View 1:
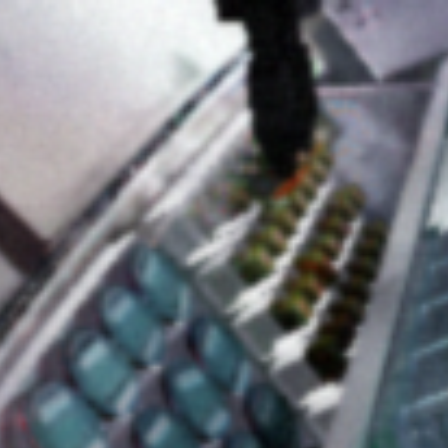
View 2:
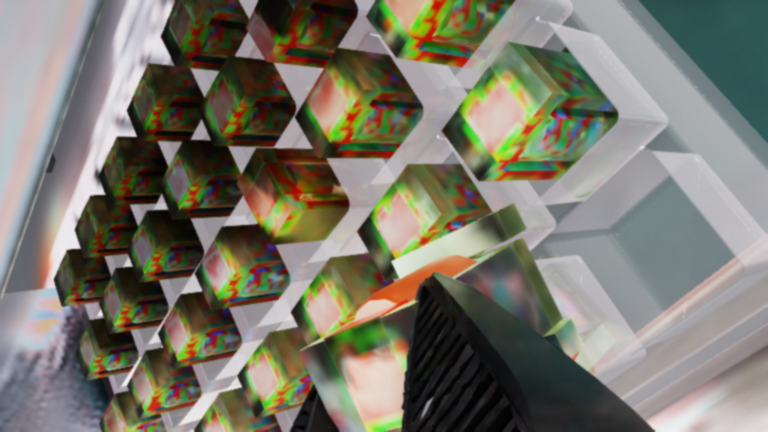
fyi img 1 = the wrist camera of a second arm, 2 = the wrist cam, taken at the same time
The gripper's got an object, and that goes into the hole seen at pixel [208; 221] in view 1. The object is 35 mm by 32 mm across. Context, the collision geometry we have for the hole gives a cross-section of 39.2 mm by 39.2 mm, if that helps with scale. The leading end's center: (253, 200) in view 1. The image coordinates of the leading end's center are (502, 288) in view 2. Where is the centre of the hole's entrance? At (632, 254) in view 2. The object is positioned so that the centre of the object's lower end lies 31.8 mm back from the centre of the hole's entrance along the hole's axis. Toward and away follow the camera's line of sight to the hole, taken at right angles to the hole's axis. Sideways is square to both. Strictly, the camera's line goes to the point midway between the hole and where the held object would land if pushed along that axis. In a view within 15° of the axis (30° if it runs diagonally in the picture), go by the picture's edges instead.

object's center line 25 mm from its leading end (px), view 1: (274, 180)
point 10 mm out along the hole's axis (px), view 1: (219, 215)
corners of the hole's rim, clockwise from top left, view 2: (538, 237), (643, 141), (750, 274), (622, 362)
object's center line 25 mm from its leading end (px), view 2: (448, 325)
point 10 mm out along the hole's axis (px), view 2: (612, 257)
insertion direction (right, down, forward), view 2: [0.73, -0.05, 0.69]
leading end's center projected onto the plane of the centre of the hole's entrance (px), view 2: (573, 274)
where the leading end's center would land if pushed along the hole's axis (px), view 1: (219, 219)

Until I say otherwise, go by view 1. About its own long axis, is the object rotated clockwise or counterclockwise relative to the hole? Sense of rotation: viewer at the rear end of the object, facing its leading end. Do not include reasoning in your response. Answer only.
clockwise

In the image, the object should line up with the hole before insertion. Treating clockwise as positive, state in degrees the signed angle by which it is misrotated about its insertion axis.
+17°

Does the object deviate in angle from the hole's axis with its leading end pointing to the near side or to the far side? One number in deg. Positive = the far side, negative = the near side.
+3

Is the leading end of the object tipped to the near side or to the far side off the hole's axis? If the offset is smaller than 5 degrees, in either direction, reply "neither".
neither

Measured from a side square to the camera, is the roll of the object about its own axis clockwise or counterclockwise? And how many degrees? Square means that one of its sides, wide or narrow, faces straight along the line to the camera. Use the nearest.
Unclear from this view: somewhere between 41 degrees clockwise and 3 degrees counterclockwise. I'd look again from closer, or from another side.

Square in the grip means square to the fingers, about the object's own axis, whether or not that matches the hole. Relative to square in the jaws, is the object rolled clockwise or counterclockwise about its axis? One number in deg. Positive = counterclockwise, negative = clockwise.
-15

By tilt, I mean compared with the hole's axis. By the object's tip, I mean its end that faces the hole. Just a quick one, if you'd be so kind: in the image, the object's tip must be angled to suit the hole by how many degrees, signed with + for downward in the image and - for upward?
-14°

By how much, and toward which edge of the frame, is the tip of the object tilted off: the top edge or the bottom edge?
14° toward the bottom edge

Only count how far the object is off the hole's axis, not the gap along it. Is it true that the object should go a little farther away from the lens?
No
